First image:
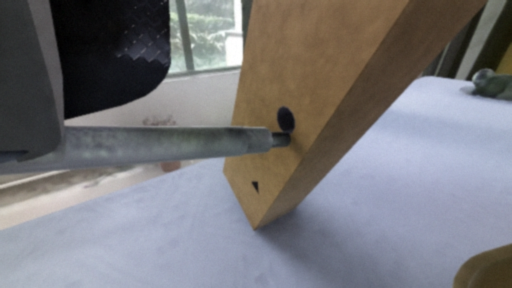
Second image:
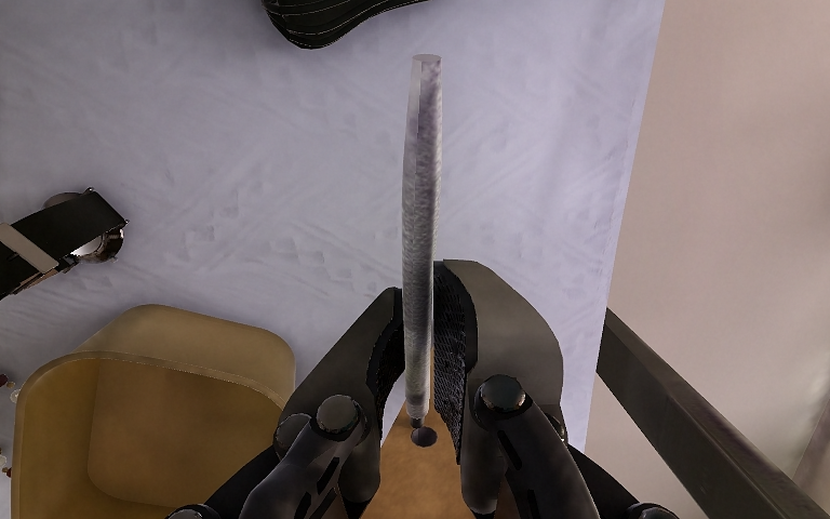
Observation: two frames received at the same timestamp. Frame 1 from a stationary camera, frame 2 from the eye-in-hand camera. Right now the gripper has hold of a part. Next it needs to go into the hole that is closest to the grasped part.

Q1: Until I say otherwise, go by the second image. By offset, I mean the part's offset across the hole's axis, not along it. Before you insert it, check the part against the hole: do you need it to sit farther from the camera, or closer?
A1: Closer
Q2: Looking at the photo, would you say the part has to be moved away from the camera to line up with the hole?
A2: No
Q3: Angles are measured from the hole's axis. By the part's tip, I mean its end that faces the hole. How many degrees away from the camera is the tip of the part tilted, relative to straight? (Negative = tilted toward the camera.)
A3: 16.7°
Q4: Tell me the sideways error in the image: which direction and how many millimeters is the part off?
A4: Left, 3.1 mm
